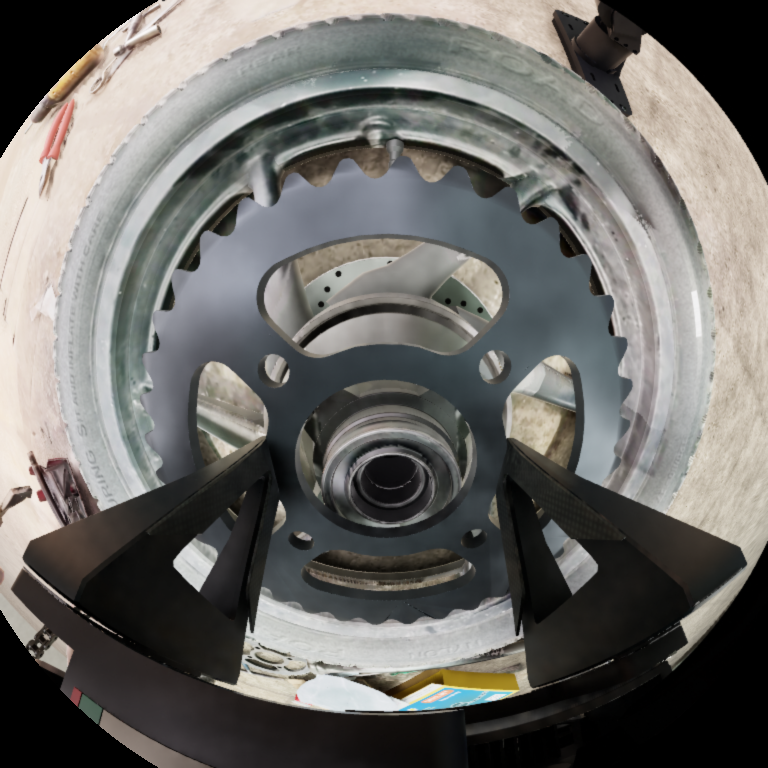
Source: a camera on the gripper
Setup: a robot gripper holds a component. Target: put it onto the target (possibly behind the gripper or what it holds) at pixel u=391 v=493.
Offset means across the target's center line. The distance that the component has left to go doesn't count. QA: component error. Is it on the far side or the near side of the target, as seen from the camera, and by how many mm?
Near side, 18.5 mm
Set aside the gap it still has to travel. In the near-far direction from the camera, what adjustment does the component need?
Move it farther from the camera.
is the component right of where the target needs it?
no
